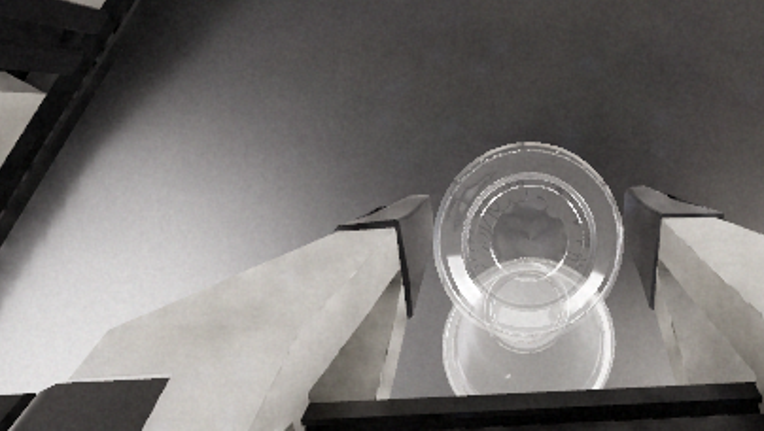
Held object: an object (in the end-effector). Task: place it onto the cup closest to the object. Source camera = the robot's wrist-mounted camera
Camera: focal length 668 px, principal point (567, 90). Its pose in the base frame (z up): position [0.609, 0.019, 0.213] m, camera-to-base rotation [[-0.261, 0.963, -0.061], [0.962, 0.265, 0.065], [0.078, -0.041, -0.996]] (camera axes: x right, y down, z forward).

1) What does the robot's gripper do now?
Swing the object's rear end 8° down in the image, pivoting on its leading end. Move the object 2.79 cm down in the image. Then guide it straight on.
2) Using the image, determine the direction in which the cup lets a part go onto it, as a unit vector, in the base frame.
[0.00, 0.00, -1.00]
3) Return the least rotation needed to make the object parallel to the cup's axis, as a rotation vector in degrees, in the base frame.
[-3, 8, 0]
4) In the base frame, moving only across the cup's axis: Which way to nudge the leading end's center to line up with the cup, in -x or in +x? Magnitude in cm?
2.68 cm +x
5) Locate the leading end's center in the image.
(529, 238)
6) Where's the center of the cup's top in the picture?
(529, 346)
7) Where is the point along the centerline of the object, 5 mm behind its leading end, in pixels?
(529, 239)
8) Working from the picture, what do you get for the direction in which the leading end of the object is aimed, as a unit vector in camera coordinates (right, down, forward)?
[-0.06, 0.18, 0.98]
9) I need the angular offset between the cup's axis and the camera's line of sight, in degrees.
19
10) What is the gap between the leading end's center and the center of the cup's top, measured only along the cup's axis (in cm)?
0.45
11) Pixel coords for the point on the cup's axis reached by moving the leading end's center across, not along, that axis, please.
(529, 352)
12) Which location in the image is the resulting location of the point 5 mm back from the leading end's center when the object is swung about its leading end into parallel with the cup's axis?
(529, 242)
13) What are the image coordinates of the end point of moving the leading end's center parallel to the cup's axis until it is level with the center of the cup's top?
(528, 235)
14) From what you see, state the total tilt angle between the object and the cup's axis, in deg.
8
